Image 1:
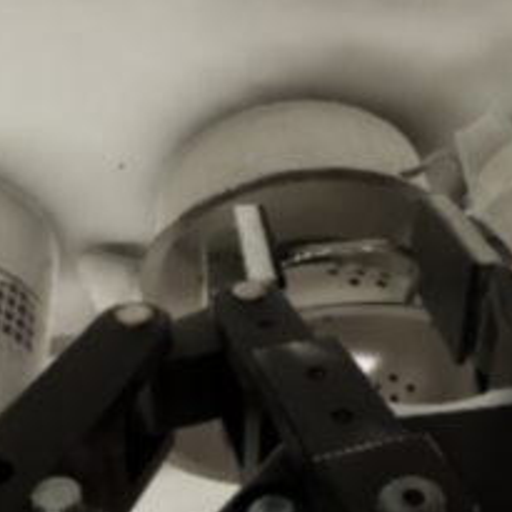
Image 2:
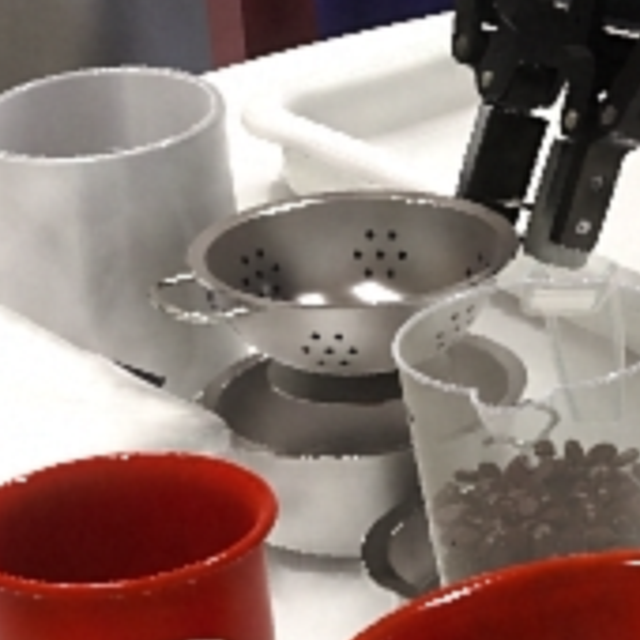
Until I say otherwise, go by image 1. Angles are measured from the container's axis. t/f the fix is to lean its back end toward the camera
false

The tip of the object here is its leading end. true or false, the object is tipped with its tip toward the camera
false
